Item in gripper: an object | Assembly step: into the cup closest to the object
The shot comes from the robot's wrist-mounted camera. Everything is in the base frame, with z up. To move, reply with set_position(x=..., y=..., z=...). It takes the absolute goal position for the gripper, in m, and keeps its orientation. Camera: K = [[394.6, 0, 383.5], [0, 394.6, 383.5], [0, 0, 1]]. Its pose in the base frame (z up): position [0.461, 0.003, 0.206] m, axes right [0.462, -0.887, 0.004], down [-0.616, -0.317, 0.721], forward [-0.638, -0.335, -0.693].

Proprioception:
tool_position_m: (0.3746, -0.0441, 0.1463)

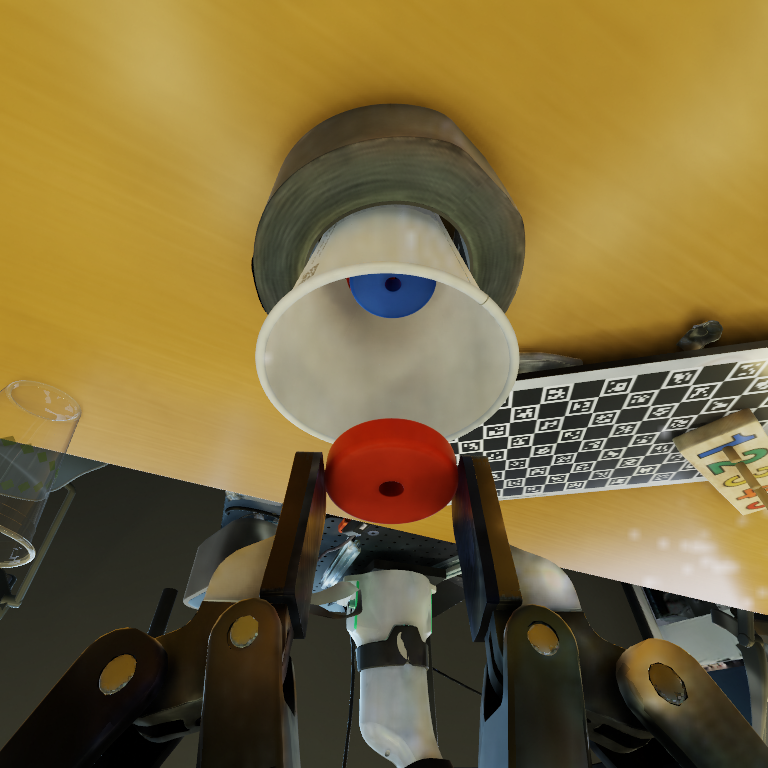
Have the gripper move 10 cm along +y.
set_position(x=0.3746, y=0.0559, z=0.1463)
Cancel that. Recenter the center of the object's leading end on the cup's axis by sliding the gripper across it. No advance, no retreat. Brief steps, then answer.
Now at (0.3746, -0.0441, 0.1463)
Move by (0.0003, 0.0006, 0.0000)
x: 0.3746 + 0.0003 = 0.3749
y: -0.0441 + 0.0006 = -0.0435
z: 0.1463 + 0.0000 = 0.1463
Answer: set_position(x=0.3749, y=-0.0435, z=0.1463)
